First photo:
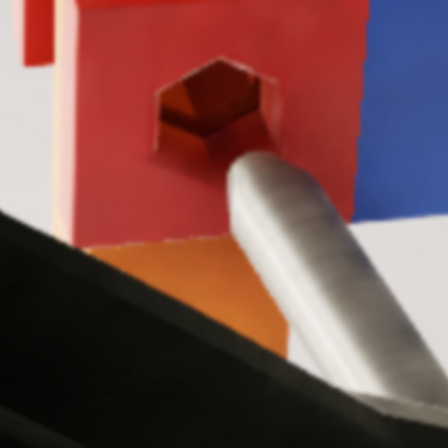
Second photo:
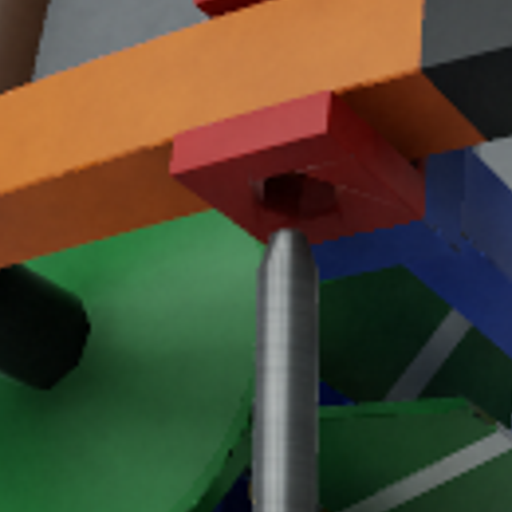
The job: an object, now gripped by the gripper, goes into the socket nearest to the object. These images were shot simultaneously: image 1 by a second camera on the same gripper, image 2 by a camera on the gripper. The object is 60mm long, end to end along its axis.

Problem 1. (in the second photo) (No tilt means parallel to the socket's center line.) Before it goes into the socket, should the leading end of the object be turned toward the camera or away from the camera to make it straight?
away
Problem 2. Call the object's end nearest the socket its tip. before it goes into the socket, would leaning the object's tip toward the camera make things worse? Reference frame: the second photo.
yes
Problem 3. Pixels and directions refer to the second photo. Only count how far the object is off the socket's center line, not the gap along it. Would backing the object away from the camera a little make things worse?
Yes
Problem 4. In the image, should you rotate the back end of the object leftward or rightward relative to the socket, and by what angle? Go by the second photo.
Leftward, 4°
